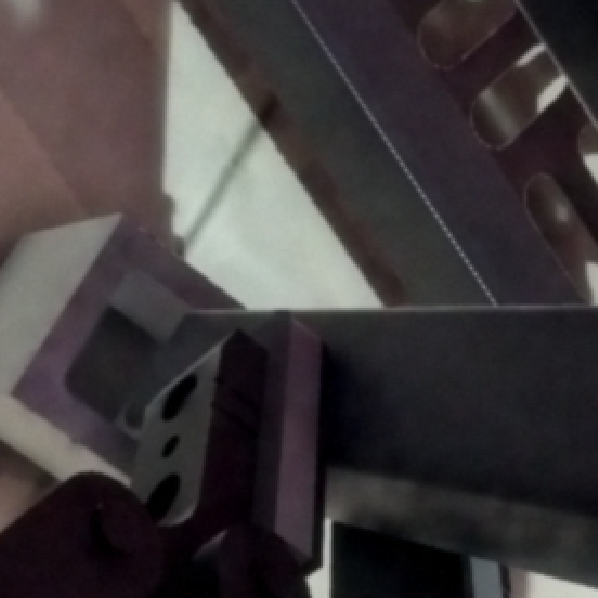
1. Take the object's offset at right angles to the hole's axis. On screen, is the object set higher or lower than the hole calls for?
lower
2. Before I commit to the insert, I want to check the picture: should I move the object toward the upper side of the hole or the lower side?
Move it toward the upper side in the picture.
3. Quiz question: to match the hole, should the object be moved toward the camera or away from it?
Toward it
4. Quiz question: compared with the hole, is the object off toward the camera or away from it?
Away from it
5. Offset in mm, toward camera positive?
-8.8 mm
